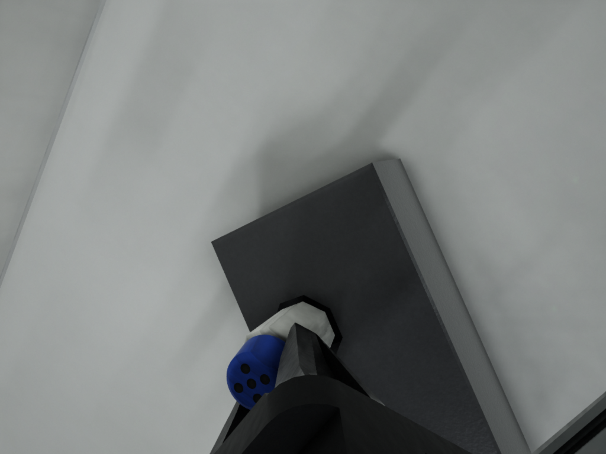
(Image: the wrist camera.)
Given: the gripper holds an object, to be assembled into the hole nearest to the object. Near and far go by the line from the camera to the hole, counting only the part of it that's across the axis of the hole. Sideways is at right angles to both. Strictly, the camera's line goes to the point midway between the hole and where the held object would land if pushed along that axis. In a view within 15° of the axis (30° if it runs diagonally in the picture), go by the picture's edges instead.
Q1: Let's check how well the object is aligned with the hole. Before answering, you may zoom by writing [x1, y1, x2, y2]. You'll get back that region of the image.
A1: [150, 200, 400, 450]
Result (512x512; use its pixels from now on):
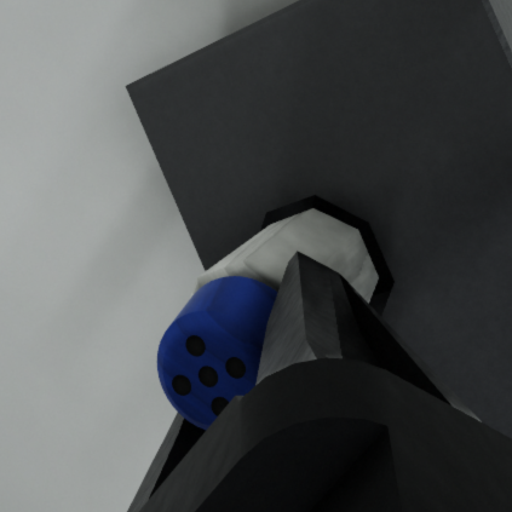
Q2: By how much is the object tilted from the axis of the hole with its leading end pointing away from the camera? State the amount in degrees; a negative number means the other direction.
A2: 8
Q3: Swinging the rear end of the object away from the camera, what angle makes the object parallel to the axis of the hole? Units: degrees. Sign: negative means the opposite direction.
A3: 8
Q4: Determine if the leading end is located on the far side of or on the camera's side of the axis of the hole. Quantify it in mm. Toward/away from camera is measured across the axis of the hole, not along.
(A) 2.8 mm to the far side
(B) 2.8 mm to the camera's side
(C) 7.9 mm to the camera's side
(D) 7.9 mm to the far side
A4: B
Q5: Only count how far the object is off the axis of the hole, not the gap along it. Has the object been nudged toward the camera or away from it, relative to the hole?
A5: Toward it
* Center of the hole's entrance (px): (319, 271)
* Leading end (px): (318, 269)
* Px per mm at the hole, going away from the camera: 4.4
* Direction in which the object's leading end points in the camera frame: [0.33, -0.10, 0.94]
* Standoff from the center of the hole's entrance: 4.0 mm
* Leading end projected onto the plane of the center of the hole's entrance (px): (327, 261)
